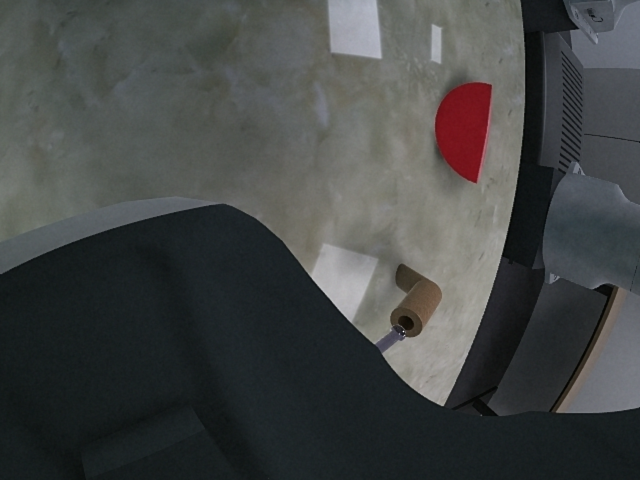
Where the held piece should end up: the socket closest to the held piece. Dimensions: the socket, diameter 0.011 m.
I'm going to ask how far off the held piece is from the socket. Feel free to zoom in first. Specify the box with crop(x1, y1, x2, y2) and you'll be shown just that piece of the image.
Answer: crop(360, 290, 460, 390)
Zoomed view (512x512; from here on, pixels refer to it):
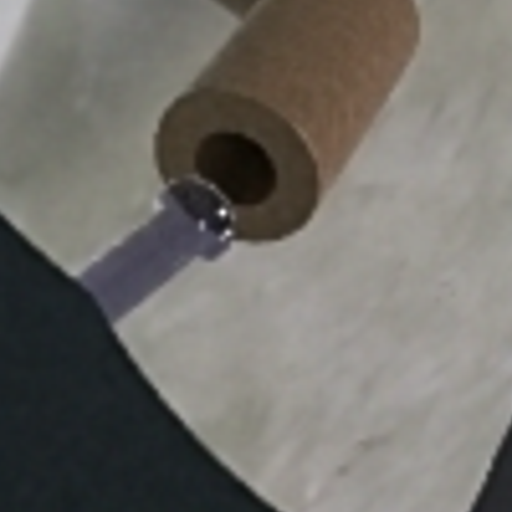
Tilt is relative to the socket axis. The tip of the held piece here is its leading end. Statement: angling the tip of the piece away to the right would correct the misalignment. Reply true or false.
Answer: false
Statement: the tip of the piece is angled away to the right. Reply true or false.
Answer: true
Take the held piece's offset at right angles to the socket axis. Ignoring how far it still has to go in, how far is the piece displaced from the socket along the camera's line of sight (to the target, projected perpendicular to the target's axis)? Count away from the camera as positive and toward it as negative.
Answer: -2.8 mm
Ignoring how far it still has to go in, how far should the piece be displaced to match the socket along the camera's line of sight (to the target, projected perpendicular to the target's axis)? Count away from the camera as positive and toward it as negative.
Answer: +2.8 mm
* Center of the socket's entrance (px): (235, 169)
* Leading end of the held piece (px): (204, 212)
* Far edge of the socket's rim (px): (215, 196)
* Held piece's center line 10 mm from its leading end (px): (150, 256)
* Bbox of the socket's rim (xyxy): [194, 130, 277, 207]
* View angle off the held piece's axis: 49°
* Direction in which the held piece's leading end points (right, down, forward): [0.76, -0.27, 0.59]
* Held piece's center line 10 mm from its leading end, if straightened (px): (164, 263)
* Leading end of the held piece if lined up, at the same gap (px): (192, 225)
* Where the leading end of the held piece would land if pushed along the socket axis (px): (246, 156)
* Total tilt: 10°
